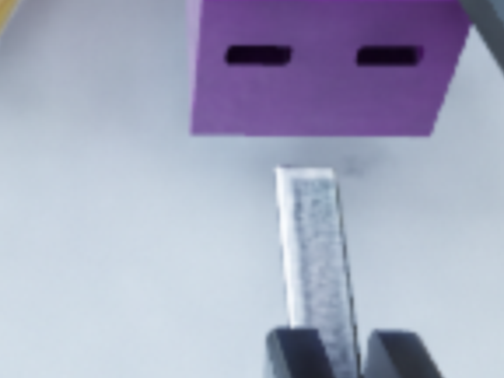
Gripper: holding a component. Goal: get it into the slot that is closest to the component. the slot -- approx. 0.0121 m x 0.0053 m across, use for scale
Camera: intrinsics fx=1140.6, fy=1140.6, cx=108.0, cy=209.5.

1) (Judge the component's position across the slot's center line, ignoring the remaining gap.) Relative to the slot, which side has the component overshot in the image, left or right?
Right
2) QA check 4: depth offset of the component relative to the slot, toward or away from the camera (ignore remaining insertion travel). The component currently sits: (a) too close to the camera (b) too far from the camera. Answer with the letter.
b
